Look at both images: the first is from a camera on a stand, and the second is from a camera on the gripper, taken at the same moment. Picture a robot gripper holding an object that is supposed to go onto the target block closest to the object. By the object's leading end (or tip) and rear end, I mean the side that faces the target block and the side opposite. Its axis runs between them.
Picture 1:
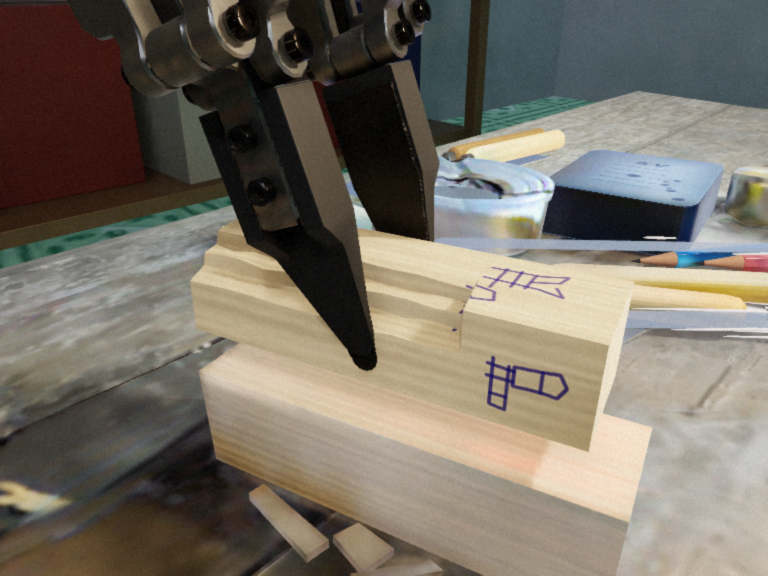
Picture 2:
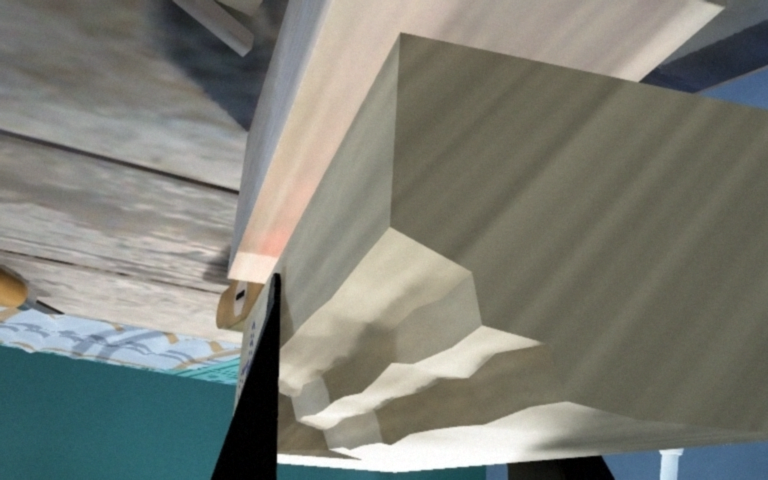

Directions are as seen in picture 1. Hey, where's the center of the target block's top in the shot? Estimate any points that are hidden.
(409, 396)
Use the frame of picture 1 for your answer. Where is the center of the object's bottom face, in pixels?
(393, 350)
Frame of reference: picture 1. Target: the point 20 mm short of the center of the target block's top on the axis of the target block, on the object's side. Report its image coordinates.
(411, 326)
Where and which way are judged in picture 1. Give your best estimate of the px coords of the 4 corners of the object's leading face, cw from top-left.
(196, 329), (267, 285), (615, 375), (588, 452)
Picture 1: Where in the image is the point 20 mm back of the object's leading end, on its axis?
(394, 277)
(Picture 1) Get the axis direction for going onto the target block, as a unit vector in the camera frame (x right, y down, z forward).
[0.00, 0.90, 0.44]
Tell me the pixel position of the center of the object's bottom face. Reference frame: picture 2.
(401, 260)
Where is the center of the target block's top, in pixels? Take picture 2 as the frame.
(377, 198)
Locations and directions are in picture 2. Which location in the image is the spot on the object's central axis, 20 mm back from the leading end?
(392, 418)
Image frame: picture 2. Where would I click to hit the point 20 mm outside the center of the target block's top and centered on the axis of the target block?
(366, 341)
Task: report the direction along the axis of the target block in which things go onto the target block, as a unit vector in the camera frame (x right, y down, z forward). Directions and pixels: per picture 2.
[0.07, -0.94, 0.32]
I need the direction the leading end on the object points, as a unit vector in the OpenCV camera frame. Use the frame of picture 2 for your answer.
[0.06, -0.95, 0.32]
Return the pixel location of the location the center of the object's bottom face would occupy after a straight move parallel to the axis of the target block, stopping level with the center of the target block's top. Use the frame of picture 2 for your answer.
(406, 187)
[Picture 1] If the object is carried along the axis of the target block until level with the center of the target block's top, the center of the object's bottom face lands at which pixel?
(393, 385)
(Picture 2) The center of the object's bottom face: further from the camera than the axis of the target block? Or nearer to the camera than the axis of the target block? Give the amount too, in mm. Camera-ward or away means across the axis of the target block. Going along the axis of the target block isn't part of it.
Nearer, 5.0 mm
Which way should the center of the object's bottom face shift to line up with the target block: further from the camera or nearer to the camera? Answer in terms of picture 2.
Further
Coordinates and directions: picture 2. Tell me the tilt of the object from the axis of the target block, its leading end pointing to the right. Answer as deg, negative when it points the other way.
0
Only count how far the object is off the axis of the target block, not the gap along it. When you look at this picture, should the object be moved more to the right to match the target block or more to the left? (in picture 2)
left
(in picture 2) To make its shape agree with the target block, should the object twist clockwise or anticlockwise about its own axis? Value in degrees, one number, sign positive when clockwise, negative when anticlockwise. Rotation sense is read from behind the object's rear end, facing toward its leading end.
0
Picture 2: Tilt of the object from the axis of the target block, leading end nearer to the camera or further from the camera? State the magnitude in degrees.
0°
